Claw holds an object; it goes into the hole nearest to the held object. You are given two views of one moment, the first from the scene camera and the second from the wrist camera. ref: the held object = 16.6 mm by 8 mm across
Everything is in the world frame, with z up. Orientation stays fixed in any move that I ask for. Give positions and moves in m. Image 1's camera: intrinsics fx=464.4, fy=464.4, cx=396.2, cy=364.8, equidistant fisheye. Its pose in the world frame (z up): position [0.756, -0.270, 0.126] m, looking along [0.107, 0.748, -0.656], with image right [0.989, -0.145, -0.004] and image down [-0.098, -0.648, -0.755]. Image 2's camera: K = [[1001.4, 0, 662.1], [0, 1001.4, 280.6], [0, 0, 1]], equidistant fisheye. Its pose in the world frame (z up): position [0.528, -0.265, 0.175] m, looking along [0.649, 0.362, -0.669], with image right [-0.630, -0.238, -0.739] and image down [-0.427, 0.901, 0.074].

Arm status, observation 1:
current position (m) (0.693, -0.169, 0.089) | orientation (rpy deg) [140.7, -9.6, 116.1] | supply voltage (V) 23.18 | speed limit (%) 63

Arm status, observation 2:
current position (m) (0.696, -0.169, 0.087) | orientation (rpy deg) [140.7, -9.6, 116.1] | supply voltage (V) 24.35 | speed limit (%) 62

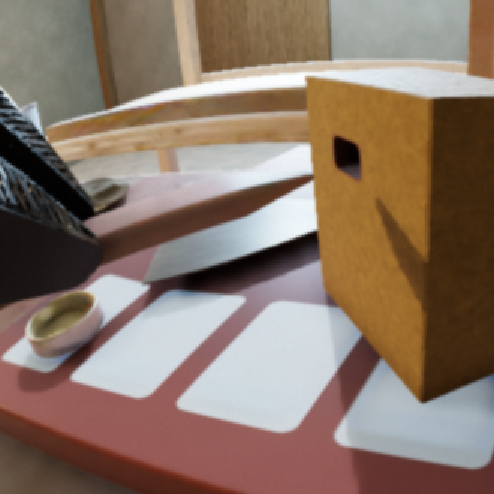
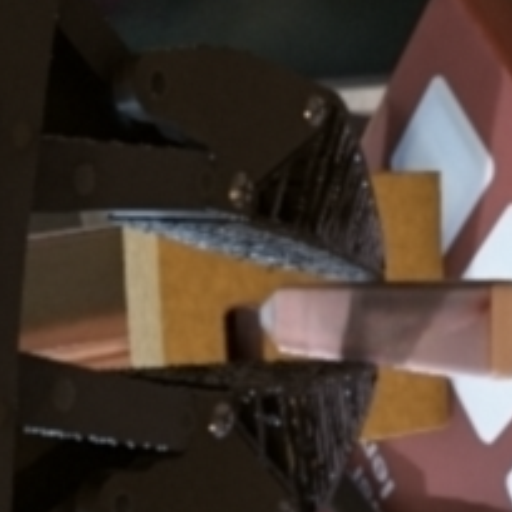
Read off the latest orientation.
[140.7, -9.6, 116.1]
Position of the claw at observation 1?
(0.693, -0.169, 0.089)
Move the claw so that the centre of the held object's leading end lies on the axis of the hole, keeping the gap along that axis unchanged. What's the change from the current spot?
(-0.003, 0.008, 0.001)
